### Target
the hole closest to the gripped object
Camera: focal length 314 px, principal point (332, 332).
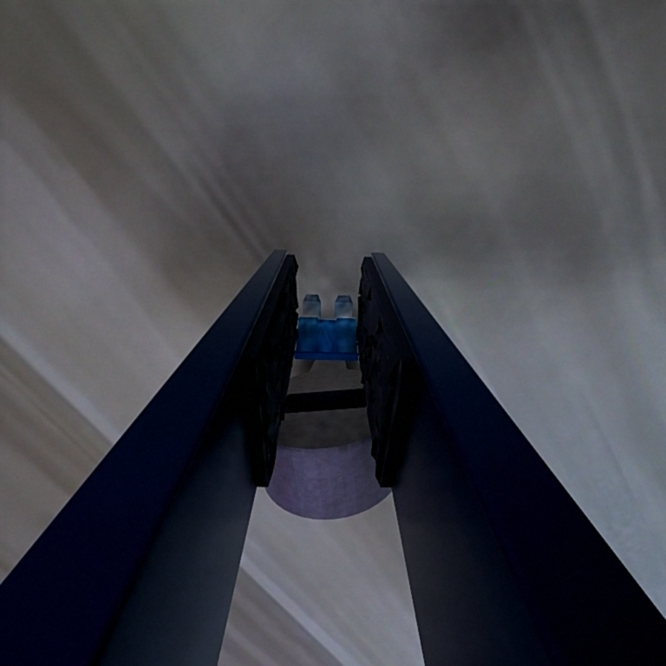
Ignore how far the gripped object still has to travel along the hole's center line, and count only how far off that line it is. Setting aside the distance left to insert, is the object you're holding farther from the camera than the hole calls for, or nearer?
Farther
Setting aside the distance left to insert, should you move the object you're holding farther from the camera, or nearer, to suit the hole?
Nearer
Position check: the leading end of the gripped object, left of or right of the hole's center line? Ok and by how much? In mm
2 mm right
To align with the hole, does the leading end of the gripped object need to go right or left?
Left
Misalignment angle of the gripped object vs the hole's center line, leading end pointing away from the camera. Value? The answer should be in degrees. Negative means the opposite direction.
-8
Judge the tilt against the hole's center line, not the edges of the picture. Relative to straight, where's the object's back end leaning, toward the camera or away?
It's leaning away from the camera.
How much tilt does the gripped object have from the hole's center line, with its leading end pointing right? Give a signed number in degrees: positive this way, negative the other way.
-8
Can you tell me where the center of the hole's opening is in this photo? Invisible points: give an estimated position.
(324, 400)
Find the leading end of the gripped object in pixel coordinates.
(326, 358)
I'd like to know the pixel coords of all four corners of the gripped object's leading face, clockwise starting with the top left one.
(295, 355), (356, 356), (358, 361), (293, 359)
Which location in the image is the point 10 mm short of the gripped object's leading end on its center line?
(327, 325)
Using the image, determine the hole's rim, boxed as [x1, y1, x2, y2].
[281, 388, 367, 413]
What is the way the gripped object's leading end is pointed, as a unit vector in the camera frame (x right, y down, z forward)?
[-0.03, 0.99, 0.17]
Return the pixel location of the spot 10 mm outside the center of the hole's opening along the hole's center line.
(321, 370)
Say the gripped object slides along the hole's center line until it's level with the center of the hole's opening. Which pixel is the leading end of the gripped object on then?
(330, 394)
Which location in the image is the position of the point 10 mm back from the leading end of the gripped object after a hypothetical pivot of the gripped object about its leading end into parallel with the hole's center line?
(322, 326)
